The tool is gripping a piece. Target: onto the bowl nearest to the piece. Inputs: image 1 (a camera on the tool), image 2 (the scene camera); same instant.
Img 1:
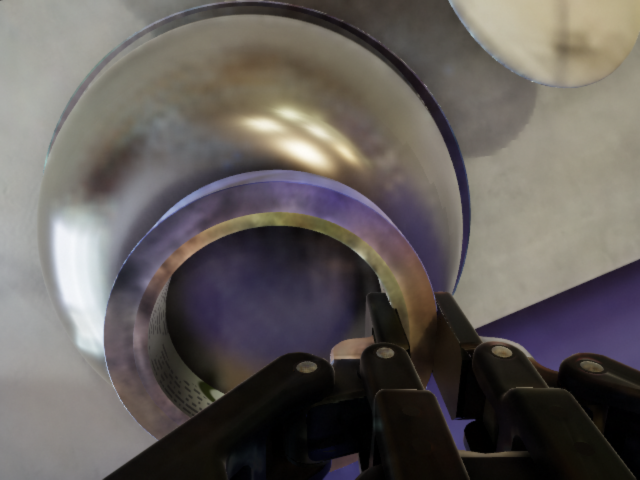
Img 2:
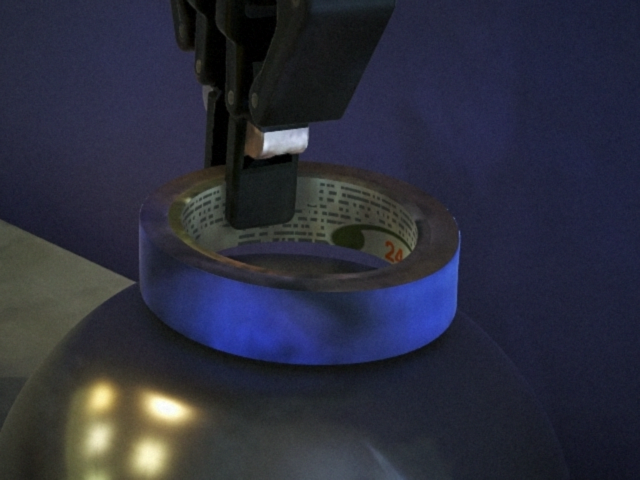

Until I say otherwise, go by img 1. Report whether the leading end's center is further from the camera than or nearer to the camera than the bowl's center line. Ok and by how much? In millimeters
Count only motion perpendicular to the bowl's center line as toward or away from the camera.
Further, 4.1 mm
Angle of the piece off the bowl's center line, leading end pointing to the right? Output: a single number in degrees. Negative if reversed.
0
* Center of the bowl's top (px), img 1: (239, 292)
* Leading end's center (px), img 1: (275, 312)
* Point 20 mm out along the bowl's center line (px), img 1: (231, 317)
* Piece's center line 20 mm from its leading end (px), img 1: (271, 340)
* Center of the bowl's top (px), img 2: (293, 314)
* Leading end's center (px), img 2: (299, 290)
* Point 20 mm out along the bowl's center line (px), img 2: (296, 253)
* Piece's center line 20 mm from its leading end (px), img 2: (303, 230)
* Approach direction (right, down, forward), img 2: [-0.06, 0.91, 0.41]
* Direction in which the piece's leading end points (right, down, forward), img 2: [-0.06, 0.91, 0.41]
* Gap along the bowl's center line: 1.5 mm
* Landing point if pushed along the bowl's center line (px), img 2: (299, 295)
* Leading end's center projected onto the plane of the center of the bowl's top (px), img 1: (275, 311)
